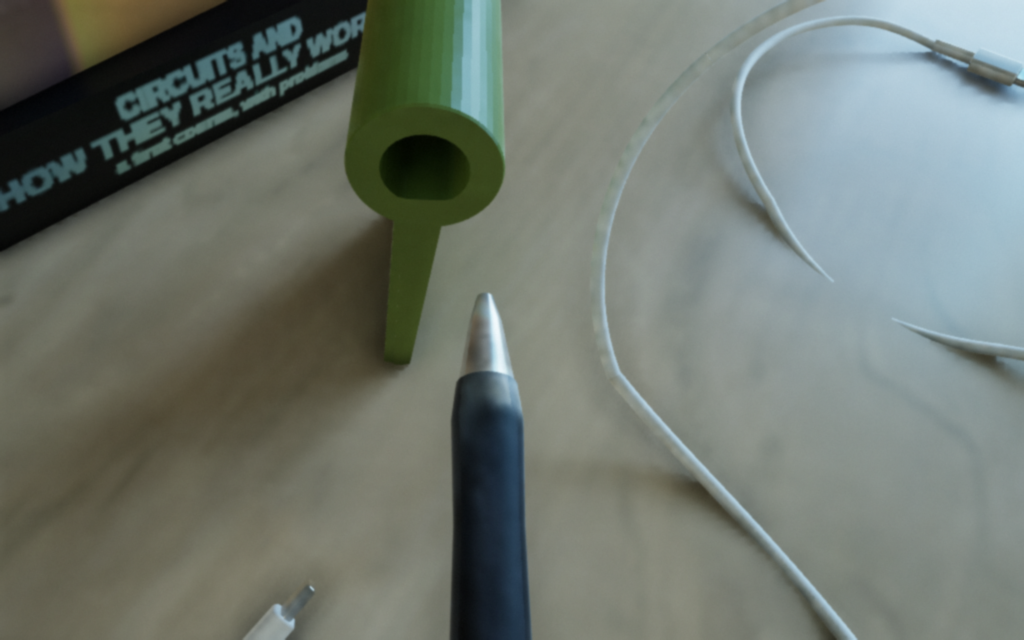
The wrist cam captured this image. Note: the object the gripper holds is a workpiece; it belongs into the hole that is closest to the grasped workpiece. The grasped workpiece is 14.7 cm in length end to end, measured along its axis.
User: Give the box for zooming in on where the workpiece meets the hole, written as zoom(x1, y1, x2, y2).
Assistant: zoom(100, 0, 710, 610)
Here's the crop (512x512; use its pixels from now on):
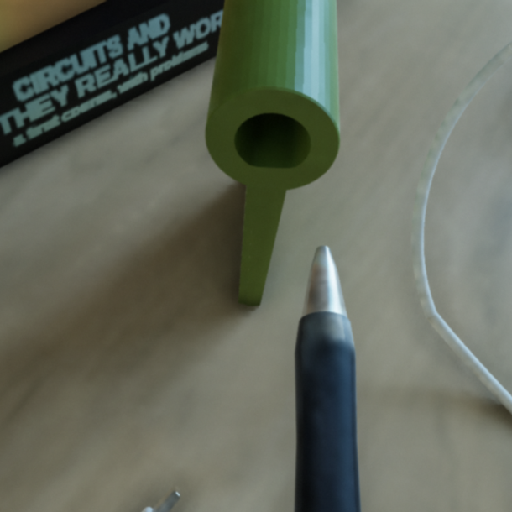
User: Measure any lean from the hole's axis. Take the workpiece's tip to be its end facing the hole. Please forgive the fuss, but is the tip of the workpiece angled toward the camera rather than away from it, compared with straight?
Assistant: Yes
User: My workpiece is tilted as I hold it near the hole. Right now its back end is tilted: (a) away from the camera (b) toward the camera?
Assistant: a
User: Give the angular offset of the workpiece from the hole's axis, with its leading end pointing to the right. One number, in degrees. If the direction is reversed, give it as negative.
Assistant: 0.0
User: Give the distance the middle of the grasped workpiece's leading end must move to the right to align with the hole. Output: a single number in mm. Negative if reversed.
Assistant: -10.6
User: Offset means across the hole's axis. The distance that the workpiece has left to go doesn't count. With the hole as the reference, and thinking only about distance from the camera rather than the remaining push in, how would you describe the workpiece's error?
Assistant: Further from the camera than the target
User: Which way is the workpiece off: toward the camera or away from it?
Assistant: Away from the camera, 5.2 mm.
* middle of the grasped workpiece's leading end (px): (323, 249)
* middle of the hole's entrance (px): (272, 143)
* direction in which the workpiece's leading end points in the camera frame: [-0.01, -0.85, 0.53]
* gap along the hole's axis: 23.7 mm
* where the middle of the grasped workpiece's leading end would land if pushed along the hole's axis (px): (322, 164)
